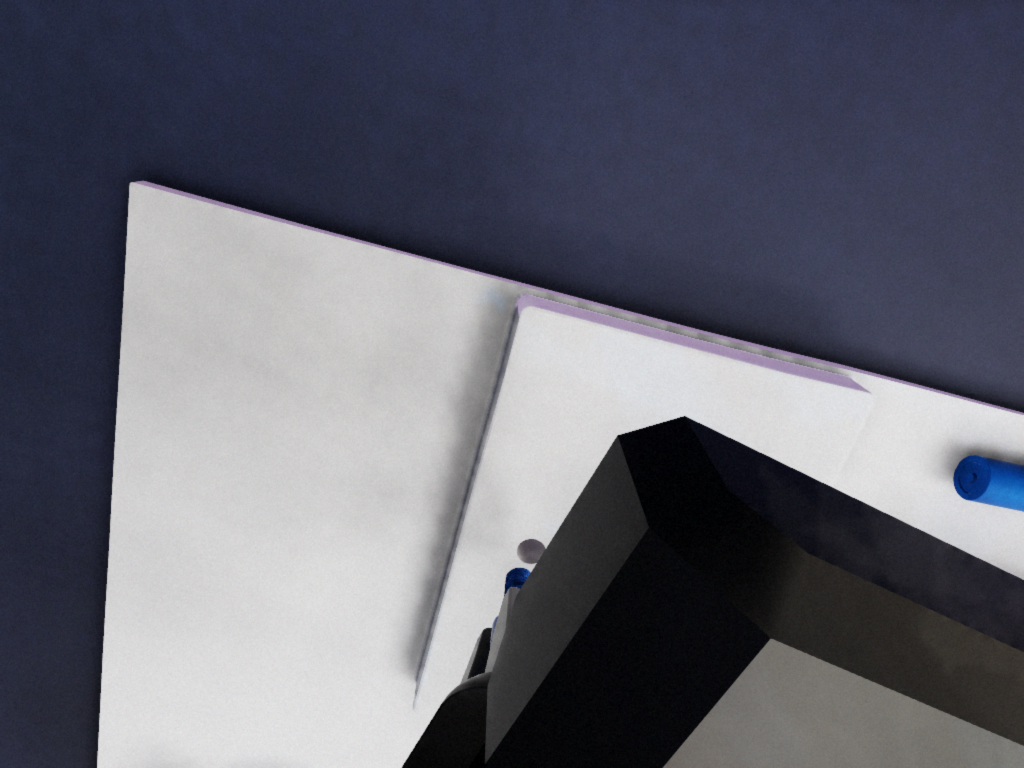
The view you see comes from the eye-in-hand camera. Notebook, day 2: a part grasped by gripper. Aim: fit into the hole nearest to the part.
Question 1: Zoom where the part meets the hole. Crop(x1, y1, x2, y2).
crop(500, 510, 600, 610)
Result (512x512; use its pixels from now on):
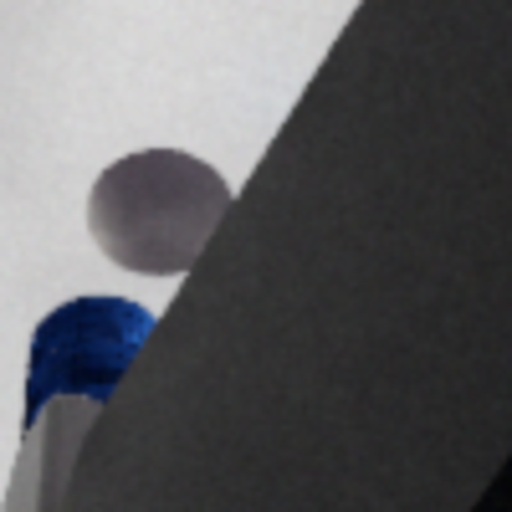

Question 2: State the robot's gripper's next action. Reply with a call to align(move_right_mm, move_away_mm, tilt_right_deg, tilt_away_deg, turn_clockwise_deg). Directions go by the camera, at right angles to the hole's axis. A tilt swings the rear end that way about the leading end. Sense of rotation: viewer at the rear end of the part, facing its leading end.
align(4.0, 0.8, 4, -1, 0)

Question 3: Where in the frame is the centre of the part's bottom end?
[99, 347]

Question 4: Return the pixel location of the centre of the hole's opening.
[160, 213]

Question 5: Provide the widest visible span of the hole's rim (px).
147

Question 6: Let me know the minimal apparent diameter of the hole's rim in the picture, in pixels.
123

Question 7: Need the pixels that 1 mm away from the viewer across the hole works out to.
13.8

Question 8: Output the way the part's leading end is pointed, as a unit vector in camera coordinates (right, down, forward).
[0.06, -0.37, 0.93]

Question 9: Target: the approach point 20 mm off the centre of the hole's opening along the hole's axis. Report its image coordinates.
[172, 426]

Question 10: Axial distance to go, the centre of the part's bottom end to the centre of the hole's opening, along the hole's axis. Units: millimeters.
13.9 mm

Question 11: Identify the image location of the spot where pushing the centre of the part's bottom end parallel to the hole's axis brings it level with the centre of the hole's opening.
[94, 205]
